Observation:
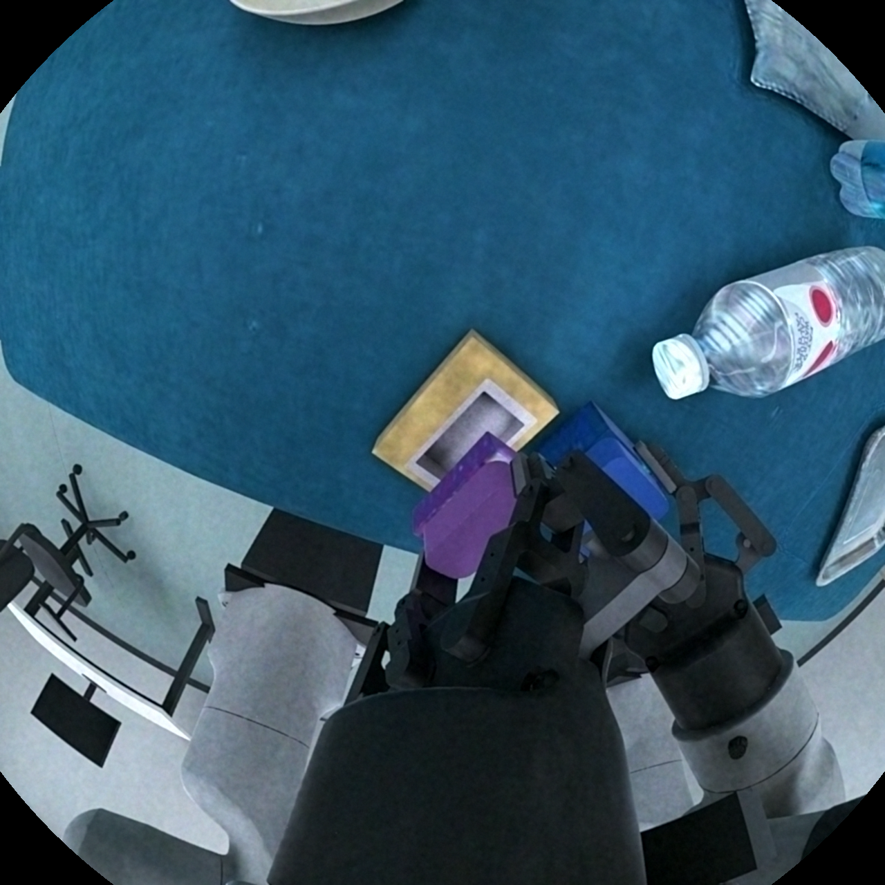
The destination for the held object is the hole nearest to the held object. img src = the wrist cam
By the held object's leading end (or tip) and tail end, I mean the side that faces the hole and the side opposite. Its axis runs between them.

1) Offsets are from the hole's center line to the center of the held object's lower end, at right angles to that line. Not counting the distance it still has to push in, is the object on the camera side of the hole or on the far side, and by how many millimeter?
On the far side, 8.4 mm.
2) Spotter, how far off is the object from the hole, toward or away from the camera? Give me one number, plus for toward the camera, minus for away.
-8.4 mm
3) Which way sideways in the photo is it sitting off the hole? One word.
right
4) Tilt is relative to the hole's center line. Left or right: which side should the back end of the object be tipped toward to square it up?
Left
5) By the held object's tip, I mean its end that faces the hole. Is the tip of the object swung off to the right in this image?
No.
